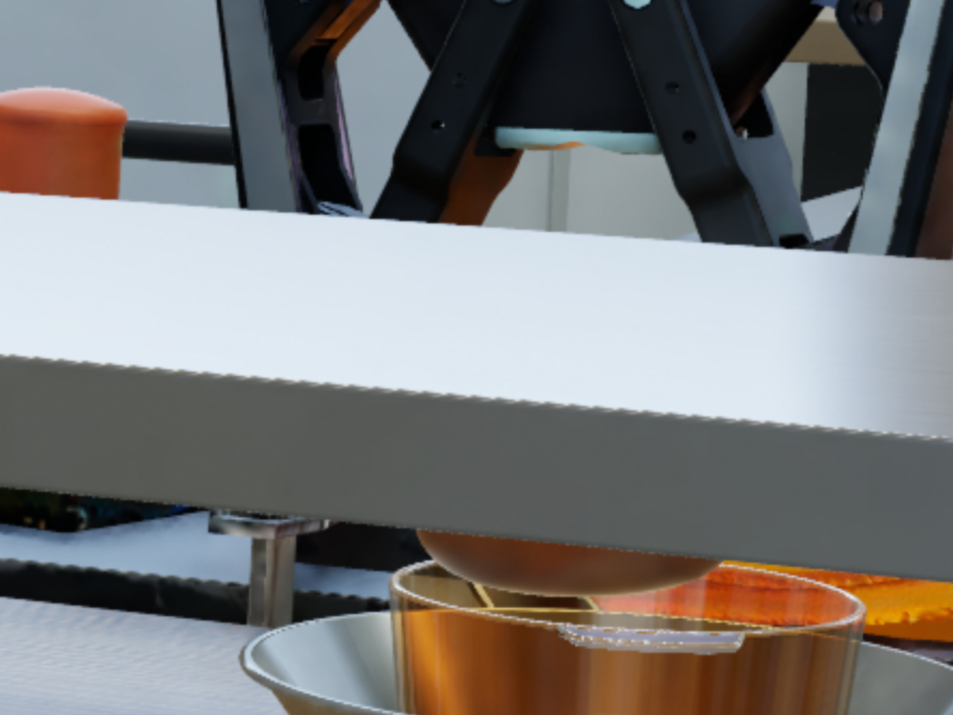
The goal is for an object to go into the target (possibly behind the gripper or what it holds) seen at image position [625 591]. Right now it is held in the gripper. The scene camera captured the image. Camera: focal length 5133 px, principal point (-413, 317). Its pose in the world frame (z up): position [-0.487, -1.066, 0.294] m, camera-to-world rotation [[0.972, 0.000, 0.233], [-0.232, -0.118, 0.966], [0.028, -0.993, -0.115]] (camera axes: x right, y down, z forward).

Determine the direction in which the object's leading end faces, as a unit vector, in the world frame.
[0.08, 0.11, -0.99]

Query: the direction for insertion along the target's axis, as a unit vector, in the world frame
[0.00, 0.00, -1.00]

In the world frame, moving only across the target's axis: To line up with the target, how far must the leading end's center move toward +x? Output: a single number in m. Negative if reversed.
0.0123

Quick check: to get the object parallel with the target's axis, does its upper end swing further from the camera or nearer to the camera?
further

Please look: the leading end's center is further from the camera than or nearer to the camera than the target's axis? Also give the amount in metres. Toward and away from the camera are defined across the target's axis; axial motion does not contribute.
Can't tell exactly from this view: somewhere between 0.0120 m nearer and 0.0020 m nearer. I'd look again from closer, or from another side.

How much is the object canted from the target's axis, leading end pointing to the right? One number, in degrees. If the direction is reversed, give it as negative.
1

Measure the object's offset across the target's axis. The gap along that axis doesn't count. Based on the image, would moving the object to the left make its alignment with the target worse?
Yes

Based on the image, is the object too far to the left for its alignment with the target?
Yes
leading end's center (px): (572, 568)
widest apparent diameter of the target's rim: 459 px
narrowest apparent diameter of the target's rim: 71 px
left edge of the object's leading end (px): (439, 563)
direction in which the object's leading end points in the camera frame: [0.02, 0.97, 0.23]
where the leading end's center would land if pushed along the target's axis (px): (570, 595)
